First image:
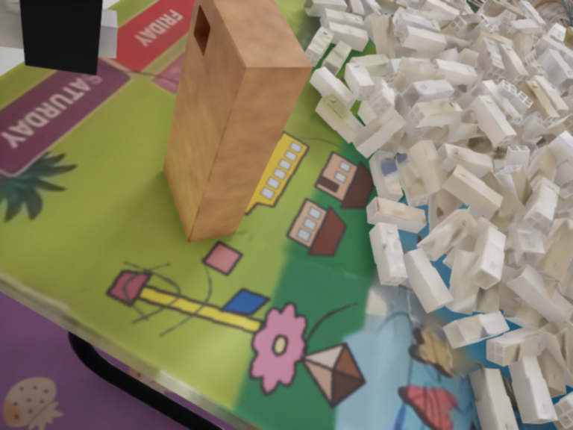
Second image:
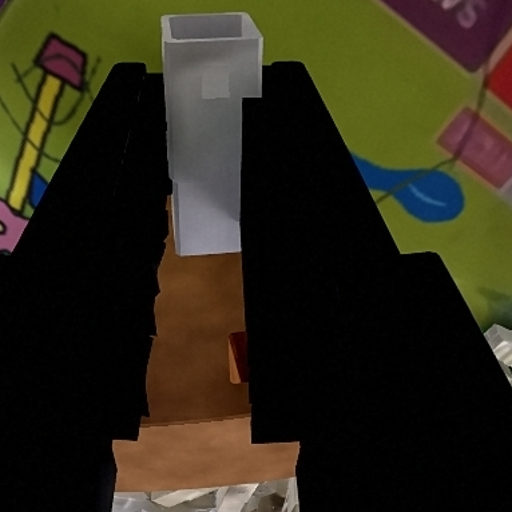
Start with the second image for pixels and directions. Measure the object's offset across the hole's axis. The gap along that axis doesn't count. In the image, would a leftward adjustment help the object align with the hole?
No

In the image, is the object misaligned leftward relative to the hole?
Yes

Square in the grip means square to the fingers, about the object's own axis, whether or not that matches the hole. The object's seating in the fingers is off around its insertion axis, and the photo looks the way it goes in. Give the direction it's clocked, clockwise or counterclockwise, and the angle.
counterclockwise, 7°

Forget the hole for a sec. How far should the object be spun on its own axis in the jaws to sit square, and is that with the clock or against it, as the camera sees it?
7 degrees with the clock

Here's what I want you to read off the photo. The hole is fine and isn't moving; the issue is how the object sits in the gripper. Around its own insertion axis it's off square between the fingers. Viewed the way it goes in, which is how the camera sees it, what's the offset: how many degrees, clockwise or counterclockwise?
7 degrees counterclockwise

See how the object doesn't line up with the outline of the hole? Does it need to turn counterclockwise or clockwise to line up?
clockwise

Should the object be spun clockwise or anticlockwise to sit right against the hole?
clockwise

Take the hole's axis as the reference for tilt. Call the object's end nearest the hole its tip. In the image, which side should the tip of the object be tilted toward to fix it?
Right

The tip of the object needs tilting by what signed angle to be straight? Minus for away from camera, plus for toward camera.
+2°
